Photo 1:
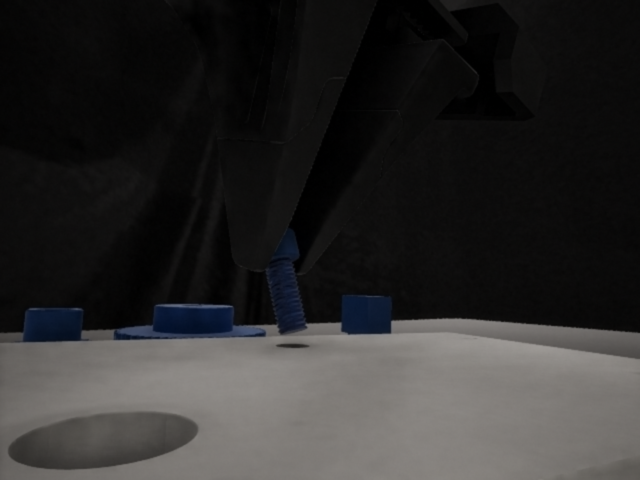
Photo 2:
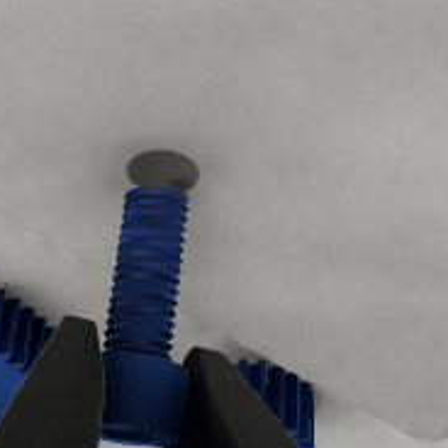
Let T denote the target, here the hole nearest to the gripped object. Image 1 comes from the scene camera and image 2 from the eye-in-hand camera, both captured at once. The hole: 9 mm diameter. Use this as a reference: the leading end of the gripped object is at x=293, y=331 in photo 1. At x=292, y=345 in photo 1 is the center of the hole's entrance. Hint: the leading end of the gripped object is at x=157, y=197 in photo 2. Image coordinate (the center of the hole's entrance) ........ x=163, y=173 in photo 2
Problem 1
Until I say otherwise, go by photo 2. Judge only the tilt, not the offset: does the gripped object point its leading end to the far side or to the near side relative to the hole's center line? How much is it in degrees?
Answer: 18° to the near side
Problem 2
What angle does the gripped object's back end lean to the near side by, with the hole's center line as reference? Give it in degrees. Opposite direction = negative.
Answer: -18
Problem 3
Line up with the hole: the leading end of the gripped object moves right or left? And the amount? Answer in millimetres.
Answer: 0 mm
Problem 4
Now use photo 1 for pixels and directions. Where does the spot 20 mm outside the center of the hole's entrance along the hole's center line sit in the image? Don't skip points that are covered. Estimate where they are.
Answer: x=295, y=271
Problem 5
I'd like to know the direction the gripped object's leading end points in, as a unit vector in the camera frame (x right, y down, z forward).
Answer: [0.23, 0.93, -0.29]
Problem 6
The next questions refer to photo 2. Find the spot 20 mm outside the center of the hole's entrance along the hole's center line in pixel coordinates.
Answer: x=150, y=313
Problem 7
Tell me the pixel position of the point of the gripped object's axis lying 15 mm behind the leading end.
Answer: x=141, y=319
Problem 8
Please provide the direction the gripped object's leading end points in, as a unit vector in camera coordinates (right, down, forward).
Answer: [0.11, -0.86, 0.50]
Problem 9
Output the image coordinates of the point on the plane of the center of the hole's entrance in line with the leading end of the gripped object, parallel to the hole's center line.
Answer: x=159, y=174
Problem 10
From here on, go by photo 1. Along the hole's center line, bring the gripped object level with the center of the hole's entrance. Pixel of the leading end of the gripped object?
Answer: x=293, y=345
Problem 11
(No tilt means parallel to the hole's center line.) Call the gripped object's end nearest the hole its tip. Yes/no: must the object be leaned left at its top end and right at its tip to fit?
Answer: no
